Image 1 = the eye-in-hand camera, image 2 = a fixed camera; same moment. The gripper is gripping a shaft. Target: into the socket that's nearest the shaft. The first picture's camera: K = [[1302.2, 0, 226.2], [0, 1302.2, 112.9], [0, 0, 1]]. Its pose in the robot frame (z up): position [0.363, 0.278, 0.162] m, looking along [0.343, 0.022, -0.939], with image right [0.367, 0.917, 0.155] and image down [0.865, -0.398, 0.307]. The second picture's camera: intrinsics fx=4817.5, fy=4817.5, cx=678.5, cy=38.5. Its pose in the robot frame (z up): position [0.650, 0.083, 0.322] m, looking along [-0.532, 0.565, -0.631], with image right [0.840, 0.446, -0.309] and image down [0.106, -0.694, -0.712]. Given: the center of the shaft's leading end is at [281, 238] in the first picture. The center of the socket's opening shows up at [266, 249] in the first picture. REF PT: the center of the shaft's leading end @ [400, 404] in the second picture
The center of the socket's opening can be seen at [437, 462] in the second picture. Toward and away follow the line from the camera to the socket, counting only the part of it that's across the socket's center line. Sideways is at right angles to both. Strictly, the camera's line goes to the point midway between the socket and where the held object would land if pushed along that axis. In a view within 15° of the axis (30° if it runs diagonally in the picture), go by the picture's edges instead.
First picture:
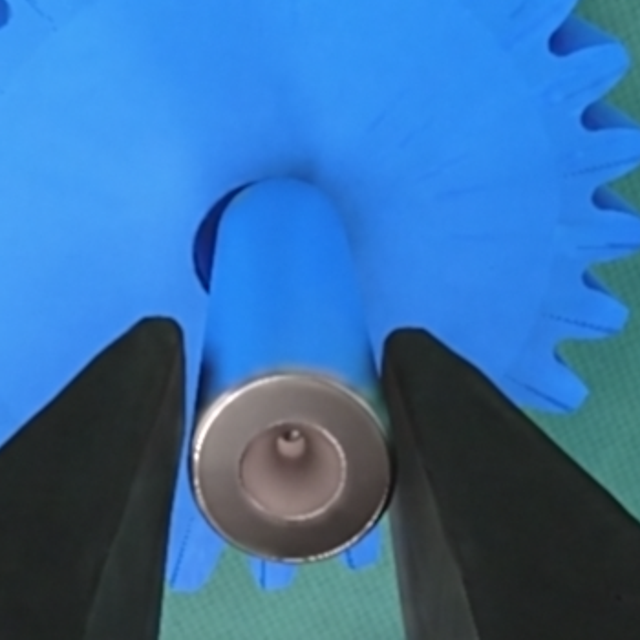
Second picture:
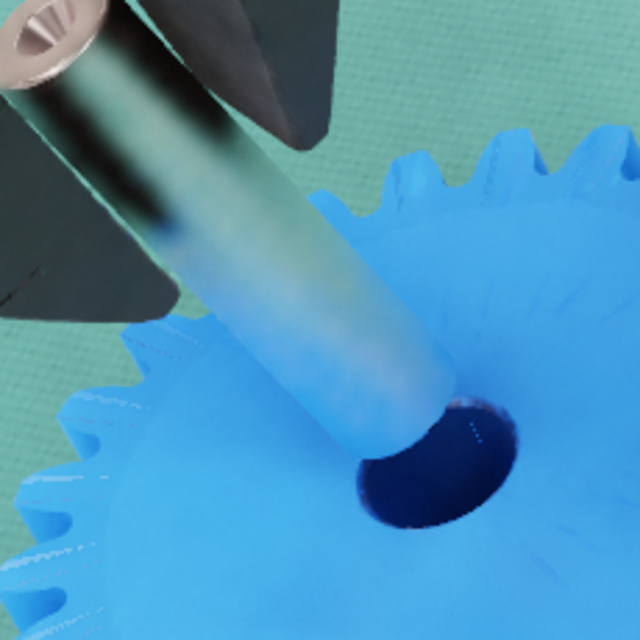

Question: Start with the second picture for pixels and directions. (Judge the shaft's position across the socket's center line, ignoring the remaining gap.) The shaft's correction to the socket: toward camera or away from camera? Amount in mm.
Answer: Toward camera, 3.2 mm.
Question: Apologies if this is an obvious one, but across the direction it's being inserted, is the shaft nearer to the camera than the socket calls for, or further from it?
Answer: further
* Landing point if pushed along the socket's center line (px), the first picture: [271, 219]
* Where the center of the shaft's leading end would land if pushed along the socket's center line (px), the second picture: [420, 443]
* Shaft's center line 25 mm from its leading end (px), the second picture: [229, 223]
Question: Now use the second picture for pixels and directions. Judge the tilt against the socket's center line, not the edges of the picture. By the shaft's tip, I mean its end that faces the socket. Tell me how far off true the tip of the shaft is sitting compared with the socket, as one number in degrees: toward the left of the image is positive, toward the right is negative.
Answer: -13°
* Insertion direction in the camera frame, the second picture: [0.31, 0.71, 0.63]
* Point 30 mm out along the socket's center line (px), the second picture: [310, 218]
